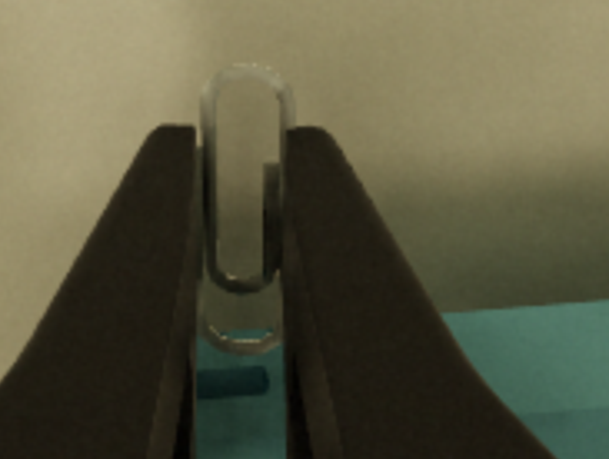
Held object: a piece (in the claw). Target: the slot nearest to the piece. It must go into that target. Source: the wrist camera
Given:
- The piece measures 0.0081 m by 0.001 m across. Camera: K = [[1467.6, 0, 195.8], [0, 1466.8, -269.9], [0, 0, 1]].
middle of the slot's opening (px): (208, 384)
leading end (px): (240, 354)
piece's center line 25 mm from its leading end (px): (240, 110)
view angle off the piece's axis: 40°
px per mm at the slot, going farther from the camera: 10.9
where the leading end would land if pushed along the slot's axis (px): (240, 361)
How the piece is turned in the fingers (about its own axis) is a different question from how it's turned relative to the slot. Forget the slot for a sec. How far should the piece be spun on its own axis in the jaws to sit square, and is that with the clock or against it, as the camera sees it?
5 degrees against the clock
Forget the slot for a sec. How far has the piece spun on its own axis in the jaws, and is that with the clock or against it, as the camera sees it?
5 degrees with the clock
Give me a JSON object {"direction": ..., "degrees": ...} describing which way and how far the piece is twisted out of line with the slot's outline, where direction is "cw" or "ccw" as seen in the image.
{"direction": "cw", "degrees": 11}
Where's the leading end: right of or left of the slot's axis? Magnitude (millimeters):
right, 2.6 mm
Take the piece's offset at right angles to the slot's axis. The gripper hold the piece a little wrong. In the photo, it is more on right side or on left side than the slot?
Right side
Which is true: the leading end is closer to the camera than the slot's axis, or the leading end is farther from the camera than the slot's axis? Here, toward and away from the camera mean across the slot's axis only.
farther
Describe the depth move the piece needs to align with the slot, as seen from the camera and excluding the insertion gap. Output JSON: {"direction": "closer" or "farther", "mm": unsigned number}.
{"direction": "closer", "mm": 2.2}
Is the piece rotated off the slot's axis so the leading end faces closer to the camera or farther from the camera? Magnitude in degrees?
closer, 1°
